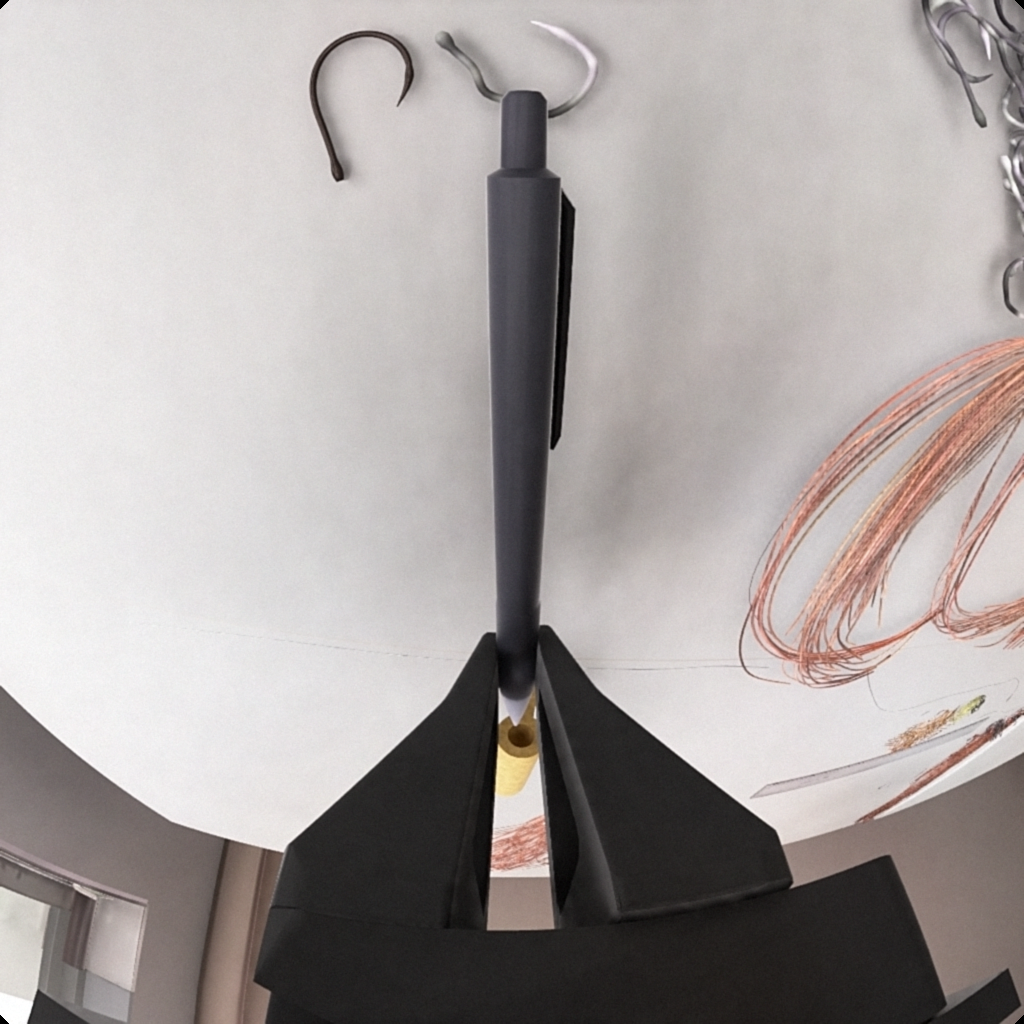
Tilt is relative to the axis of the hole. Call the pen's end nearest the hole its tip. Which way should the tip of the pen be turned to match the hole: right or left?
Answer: Left
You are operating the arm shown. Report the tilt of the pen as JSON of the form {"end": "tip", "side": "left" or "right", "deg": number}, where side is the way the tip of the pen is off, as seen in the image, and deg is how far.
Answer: {"end": "tip", "side": "right", "deg": 6.1}
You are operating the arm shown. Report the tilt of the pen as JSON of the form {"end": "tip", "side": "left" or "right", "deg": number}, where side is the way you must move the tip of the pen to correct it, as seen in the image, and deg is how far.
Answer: {"end": "tip", "side": "left", "deg": 6.1}
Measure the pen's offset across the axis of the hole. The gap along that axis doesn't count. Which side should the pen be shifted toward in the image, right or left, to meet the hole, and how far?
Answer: Right, 3 mm
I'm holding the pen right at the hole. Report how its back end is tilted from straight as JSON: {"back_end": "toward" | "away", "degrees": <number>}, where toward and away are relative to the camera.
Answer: {"back_end": "toward", "degrees": 3.2}
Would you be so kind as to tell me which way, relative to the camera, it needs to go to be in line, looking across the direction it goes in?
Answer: Away from the camera
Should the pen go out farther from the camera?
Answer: Yes
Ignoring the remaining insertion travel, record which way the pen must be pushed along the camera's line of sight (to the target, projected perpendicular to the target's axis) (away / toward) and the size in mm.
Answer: Away, 1 mm
